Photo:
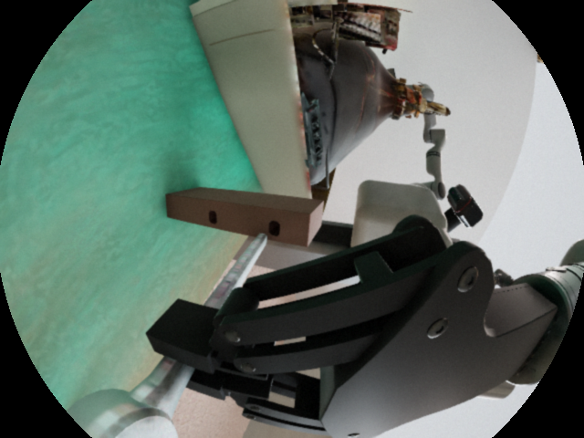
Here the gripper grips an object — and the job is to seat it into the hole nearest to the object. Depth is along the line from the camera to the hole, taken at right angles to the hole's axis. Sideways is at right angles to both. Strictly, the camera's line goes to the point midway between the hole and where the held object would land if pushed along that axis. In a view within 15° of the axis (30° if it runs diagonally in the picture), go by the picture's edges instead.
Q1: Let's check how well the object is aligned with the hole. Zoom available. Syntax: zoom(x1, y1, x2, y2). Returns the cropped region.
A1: zoom(200, 190, 300, 290)
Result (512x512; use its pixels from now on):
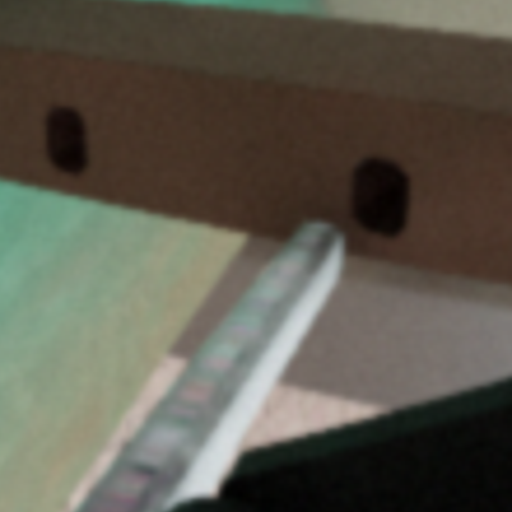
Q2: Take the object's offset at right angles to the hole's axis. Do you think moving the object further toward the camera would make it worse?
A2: No
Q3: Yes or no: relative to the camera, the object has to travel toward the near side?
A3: Yes
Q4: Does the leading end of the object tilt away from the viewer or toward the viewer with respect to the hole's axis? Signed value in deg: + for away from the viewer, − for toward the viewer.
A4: +10.8
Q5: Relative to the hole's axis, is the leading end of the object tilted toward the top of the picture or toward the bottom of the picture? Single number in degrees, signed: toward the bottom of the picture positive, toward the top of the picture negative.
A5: -7.1
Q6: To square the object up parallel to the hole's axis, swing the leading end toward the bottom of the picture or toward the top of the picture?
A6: down
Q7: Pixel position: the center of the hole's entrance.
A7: [379, 197]
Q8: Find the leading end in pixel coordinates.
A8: [320, 250]
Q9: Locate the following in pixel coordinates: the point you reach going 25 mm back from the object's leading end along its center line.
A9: [276, 315]
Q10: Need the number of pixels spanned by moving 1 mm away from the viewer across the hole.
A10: 6.0
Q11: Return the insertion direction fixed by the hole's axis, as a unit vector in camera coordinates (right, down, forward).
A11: [0.31, -0.25, 0.92]
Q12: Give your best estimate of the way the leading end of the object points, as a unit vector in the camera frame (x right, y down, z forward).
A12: [0.09, -0.24, 0.97]
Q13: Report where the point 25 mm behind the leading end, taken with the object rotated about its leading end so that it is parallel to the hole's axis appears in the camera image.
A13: [235, 314]
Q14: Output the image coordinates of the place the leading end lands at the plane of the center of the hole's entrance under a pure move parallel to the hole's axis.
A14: [331, 241]
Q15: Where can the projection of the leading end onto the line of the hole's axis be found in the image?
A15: [368, 205]
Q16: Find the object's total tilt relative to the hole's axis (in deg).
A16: 12.9
